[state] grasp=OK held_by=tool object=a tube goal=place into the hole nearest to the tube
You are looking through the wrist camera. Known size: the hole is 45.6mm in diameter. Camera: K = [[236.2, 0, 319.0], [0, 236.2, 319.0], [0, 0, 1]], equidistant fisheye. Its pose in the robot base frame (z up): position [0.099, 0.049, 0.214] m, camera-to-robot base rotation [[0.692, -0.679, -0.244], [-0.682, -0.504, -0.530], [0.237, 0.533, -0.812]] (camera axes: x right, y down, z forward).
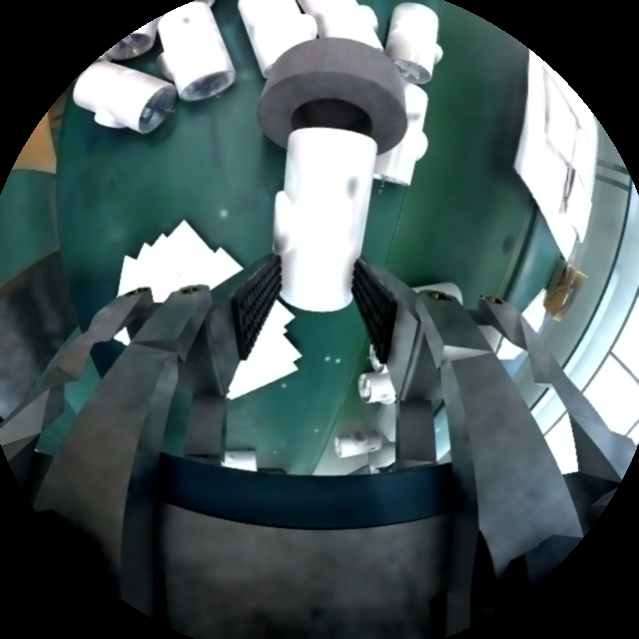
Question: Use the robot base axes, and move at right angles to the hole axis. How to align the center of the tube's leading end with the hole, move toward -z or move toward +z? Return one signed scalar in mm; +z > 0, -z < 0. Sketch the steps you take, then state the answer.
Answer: Move to the right ≈ -1.9 mm, along [0.62, -0.74, 0.26]
Move away from the viewer ≈ 7.8 mm, along [-0.18, -0.46, -0.87]
z: -1.9 × 0.26 + 7.8 × -0.87 = -7.3 mm
Answer: -7.3
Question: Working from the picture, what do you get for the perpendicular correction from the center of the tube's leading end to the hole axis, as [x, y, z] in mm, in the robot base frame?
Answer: [-2.5, -2.2, -7.3]
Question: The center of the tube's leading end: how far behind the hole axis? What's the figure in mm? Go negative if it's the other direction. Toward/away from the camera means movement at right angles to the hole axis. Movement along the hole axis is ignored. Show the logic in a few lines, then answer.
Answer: Leading end at [333, 136], hole at [331, 125]
Gap along the axis ≈ 14.5 mm
Pushed straight in, it lands at [335, 117]
Its miss has a component of 8.5 px toward the viewer
Scale that way ≈ 1.09 px/mm
Offset = 8.5 / 1.09 = 7.8 mm
Answer: -7.8
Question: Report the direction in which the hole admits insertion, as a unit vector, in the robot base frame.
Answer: [0.77, 0.49, -0.41]
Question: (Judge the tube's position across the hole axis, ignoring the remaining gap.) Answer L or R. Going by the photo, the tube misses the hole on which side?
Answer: R
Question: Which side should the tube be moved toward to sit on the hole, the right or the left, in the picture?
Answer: left
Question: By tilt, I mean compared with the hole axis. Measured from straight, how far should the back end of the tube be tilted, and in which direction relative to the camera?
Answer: 27°, toward the camera
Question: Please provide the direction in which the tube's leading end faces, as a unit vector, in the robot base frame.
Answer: [0.77, 0.64, 0.02]
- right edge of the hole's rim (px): [371, 130]
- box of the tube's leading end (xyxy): [290, 125, 376, 144]
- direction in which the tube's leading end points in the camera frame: [0.10, -0.83, -0.55]
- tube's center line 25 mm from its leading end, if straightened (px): [329, 175]
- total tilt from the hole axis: 27°
